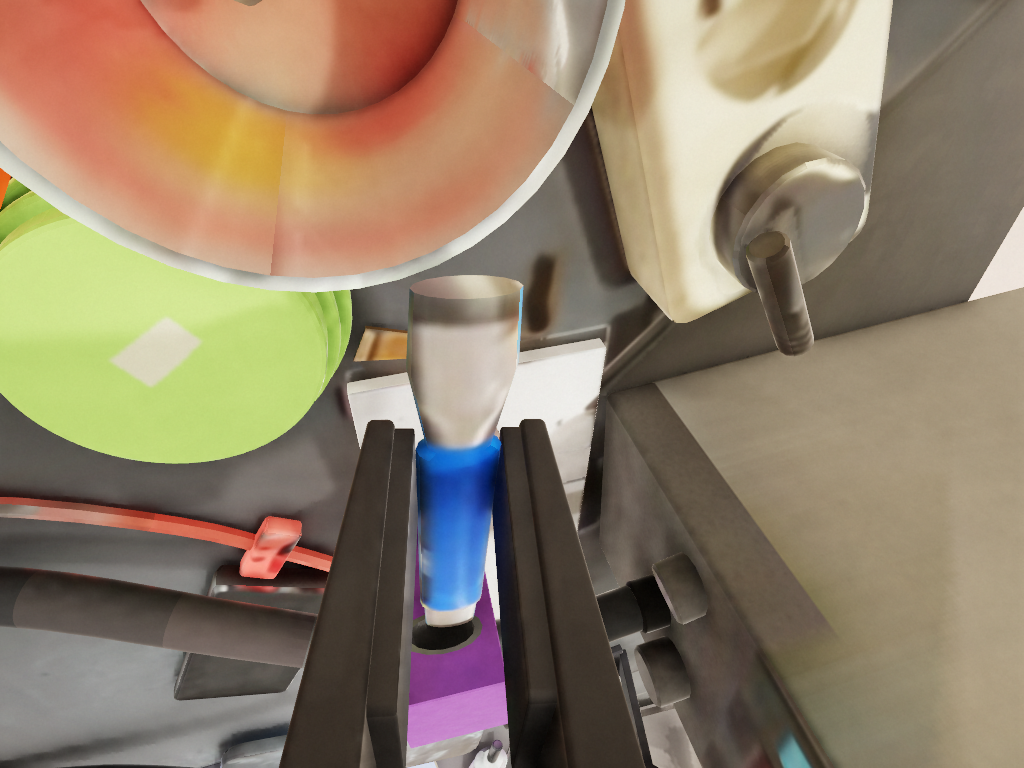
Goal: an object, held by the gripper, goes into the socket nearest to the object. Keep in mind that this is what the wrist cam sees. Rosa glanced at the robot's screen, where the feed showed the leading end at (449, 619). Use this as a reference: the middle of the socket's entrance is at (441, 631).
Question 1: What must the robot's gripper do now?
Tilt the object's tail end 4 degrees left and 14 degrees to the far side, pivoting on its leading end. Move the object 3.1 mm left and 1.7 mm to the near side. Then push it straight in.
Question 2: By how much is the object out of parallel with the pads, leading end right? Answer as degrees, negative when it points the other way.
0
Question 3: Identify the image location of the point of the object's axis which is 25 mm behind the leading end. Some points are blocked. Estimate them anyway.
(451, 593)
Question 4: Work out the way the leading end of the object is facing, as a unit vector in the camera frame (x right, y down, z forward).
[-0.10, 0.60, 0.79]
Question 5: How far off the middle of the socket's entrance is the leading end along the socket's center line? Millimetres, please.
2.3 mm
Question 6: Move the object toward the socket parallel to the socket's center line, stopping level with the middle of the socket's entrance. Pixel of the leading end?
(450, 622)
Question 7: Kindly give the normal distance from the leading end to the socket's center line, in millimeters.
3.5
